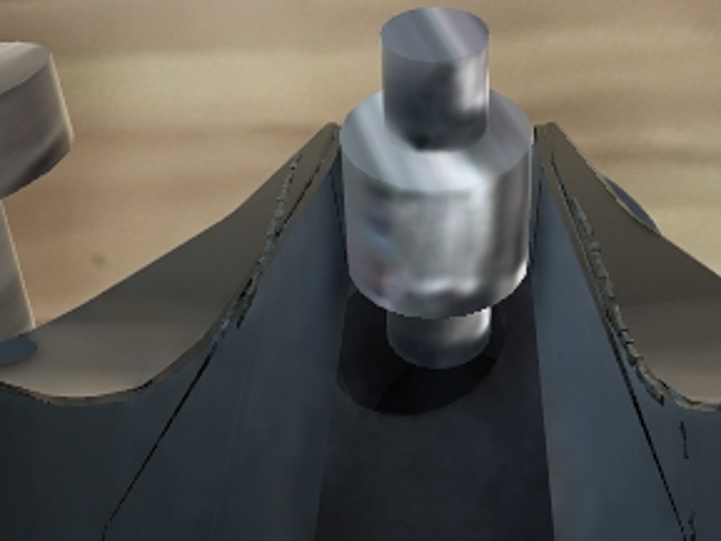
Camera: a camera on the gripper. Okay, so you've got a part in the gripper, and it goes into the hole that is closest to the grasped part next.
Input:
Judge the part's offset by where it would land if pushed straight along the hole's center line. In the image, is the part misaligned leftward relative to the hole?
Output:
No

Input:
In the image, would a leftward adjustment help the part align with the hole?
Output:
Yes

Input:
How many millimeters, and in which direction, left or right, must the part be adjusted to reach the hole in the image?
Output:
2.7 mm, left

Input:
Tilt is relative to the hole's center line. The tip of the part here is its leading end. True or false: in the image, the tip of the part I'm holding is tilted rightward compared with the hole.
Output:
False

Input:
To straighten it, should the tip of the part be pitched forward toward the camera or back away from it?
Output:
The tip should be pitched back away from the camera.

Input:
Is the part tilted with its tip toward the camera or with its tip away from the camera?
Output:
It's tilted 7.1° with its tip toward the camera.

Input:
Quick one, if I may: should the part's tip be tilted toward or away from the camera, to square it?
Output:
Away

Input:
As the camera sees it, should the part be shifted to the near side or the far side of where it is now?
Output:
the far side

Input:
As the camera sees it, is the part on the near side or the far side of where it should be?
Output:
the near side

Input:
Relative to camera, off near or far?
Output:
Near
